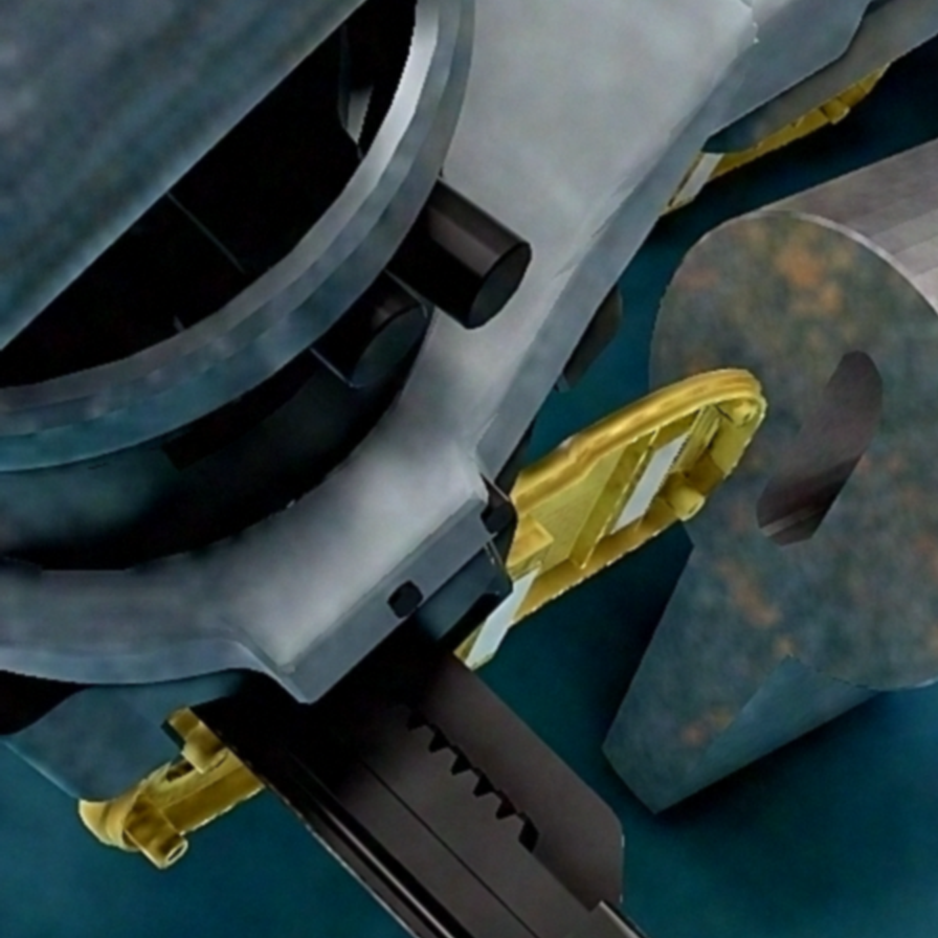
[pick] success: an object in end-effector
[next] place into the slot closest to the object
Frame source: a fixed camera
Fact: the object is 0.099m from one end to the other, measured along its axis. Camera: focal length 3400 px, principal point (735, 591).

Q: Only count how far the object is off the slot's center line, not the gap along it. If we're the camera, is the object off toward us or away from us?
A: toward us
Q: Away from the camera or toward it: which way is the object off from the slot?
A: toward
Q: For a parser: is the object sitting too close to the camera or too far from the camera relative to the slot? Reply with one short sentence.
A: It is too close to the camera.
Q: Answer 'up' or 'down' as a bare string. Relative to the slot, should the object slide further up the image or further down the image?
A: down
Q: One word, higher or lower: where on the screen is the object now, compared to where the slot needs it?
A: higher
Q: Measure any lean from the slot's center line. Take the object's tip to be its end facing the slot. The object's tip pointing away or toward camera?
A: away
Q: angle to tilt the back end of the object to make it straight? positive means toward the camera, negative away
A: -3°
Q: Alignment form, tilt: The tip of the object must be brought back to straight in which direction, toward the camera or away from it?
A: The tip must be brought back 3° toward the camera.
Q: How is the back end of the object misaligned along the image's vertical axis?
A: Tilted down
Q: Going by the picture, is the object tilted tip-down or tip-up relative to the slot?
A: tip-up
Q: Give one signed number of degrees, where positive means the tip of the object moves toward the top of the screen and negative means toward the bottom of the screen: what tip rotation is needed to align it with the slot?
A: -5
